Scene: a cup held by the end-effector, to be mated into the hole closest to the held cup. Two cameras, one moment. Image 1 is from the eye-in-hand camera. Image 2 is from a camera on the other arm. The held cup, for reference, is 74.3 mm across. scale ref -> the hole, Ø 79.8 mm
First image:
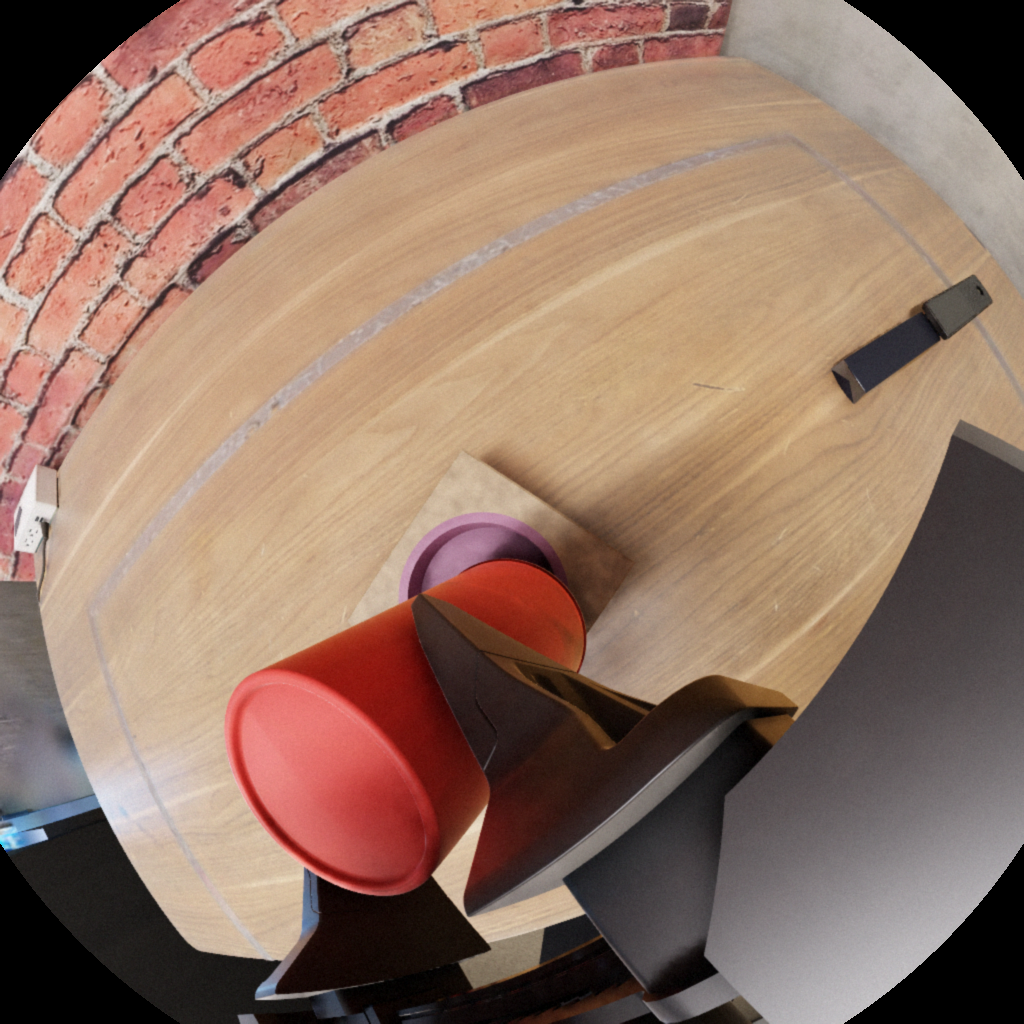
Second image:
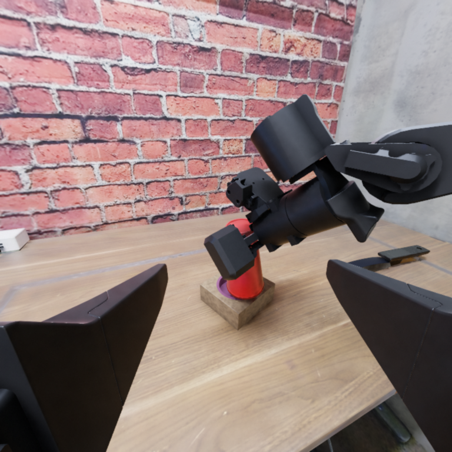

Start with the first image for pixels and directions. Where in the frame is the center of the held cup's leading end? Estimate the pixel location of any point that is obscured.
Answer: (507, 636)
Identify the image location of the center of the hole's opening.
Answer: (480, 599)
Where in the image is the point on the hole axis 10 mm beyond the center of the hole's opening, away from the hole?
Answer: (475, 600)
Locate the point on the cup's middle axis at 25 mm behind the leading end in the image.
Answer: (491, 651)
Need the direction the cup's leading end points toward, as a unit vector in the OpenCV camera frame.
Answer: [0.25, 0.05, 0.97]
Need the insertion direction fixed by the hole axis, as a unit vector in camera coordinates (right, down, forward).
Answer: [0.15, 0.16, 0.98]
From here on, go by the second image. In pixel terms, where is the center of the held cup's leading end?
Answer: (245, 284)
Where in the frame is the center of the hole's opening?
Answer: (237, 284)
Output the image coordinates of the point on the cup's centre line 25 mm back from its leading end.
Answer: (244, 275)
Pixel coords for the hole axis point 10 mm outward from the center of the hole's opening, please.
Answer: (238, 280)
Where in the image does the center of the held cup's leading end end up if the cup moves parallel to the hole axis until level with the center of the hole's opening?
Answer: (244, 290)
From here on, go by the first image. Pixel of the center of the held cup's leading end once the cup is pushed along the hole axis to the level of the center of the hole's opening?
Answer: (511, 633)
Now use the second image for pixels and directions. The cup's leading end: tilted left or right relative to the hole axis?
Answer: right
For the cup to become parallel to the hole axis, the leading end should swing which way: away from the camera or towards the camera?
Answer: towards
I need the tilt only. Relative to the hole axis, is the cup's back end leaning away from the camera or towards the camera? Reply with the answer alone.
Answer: towards
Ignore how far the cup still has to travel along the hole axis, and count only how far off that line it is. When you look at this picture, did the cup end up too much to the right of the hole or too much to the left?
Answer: right
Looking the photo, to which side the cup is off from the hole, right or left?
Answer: Right
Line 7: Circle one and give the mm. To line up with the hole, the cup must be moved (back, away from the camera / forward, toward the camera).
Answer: Back, away from the camera, 17.7 mm
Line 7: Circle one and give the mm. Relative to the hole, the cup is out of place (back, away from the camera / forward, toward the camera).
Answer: Forward, toward the camera, 17.7 mm
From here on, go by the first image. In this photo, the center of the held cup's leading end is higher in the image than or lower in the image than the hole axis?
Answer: lower
